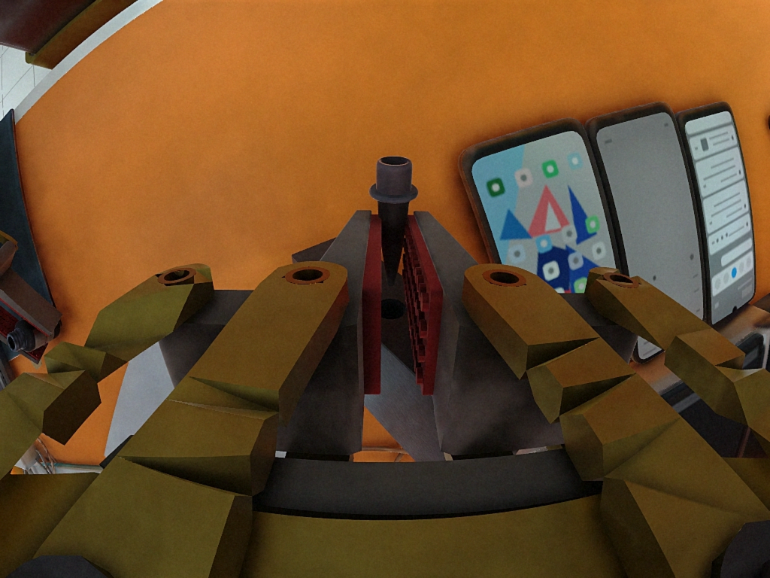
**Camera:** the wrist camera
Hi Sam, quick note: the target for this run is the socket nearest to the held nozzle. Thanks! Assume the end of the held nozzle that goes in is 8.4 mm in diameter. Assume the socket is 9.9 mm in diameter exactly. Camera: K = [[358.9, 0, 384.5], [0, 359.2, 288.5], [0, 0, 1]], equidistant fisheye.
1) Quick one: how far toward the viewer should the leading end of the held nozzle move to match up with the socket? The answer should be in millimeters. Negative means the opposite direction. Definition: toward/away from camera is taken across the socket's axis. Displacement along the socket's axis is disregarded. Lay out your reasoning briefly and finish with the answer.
Leading end at (391, 284), socket at (390, 308)
Gap along the axis ≈ 5.6 mm
Pushed straight in, it lands at (390, 297)
Its miss has a component of 11.0 px away from the viewer
Scale that way ≈ 2.0 px/mm
Offset = 11.0 / 2.0 = 5.5 mm
=> 5.5
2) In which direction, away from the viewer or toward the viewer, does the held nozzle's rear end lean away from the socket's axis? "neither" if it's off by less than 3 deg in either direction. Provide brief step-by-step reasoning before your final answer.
If it were straight, the held nozzle would be seen about 51° from end-on
It's seen about 53° from end-on
Its rear end leans 53 - 51 = 2° away from the viewer, so its leading end points toward the viewer
=> neither
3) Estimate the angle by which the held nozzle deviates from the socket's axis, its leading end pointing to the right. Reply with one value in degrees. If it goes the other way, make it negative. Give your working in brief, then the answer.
Leading end at (391, 284)
30 mm back along its center line: (393, 200)
If it were straight, that would be at (393, 200)
The difference has a component of 0.2 px to the right
At about 3.57 px/mm, that's 0.2 / 3.57 = 0.1 mm
Its rear end leans asin(0.1 / 30) = 0° that way
=> 0
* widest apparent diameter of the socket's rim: 31 px
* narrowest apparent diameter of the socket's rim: 21 px
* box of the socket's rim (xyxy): [375, 298, 405, 319]
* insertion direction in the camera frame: [-0.01, 0.77, 0.63]
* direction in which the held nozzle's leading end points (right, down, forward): [-0.01, 0.79, 0.62]
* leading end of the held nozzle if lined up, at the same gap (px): (390, 295)
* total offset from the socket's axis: 5.5 mm
